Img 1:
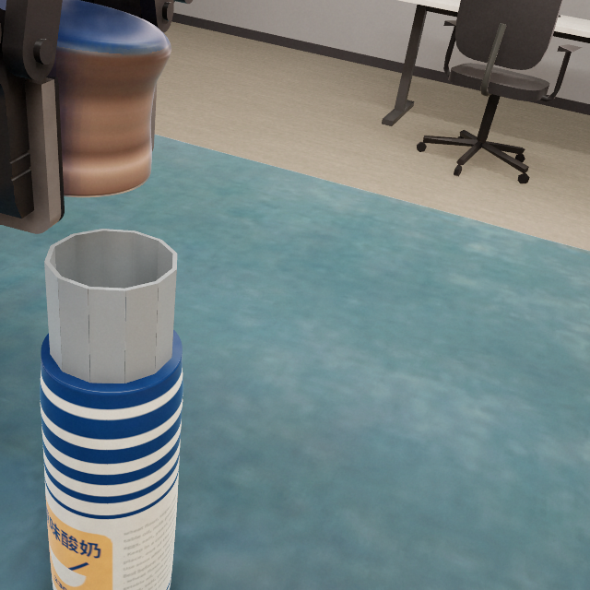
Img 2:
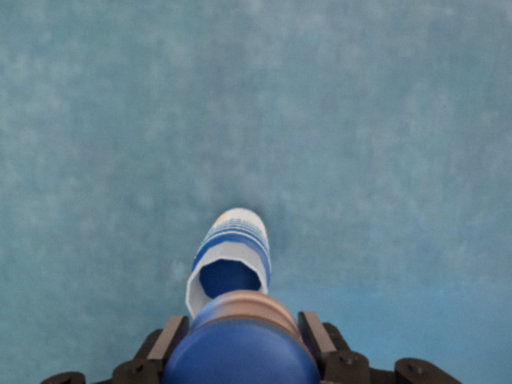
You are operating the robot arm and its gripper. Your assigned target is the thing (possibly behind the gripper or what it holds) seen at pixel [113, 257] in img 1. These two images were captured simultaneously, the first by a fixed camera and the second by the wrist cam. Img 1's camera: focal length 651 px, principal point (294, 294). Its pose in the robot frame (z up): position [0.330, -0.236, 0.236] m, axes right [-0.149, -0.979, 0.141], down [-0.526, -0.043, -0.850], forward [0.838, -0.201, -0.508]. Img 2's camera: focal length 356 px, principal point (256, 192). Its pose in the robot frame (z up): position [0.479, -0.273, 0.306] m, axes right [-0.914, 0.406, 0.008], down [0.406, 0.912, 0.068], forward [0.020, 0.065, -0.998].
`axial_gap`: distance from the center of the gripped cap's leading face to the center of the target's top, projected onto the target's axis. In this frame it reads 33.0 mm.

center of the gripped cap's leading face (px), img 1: (65, 159)
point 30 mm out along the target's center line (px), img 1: (113, 167)
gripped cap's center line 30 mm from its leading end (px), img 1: (70, 49)
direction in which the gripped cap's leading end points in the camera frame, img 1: [-0.22, 0.83, 0.52]
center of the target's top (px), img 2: (226, 296)
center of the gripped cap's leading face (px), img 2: (244, 348)
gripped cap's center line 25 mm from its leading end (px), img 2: (242, 380)
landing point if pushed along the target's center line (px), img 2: (246, 314)
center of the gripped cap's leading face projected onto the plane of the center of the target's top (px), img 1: (69, 263)

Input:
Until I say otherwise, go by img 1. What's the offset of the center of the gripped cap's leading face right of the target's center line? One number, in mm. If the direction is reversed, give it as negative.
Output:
-13.0

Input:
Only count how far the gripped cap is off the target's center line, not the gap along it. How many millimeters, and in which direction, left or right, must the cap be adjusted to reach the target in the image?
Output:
13.0 mm, right

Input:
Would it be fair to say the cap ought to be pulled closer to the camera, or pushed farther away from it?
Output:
pushed

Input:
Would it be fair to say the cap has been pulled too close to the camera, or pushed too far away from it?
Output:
pulled

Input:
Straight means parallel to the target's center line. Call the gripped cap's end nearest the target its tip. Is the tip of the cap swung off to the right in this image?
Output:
No.

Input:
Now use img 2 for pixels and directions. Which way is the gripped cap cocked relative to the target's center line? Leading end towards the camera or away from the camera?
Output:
away

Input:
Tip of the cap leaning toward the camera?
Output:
No
